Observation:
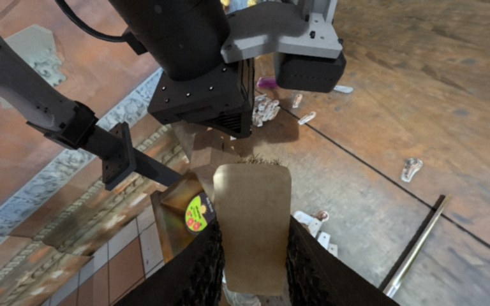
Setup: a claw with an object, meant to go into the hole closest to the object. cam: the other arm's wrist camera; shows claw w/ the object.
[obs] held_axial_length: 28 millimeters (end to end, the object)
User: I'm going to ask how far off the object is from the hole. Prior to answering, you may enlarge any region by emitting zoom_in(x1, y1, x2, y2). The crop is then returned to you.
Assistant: zoom_in(180, 80, 280, 180)
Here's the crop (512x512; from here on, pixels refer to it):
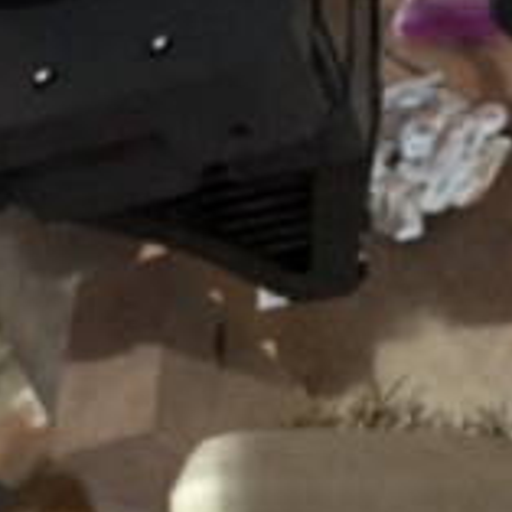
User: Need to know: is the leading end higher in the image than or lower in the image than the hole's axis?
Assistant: higher
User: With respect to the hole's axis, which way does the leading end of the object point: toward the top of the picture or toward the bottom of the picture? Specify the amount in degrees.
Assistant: 0°
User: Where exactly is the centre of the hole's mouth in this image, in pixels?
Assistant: (219, 342)
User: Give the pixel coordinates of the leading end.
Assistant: (259, 295)
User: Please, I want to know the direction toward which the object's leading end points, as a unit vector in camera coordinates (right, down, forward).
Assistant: [-0.90, 0.23, 0.36]
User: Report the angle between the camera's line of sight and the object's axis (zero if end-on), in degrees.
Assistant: 66
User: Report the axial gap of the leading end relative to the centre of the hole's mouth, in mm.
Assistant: 12.5
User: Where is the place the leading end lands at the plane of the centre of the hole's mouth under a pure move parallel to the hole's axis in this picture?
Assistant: (213, 309)
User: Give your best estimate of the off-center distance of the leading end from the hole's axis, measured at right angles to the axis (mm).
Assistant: 8.6
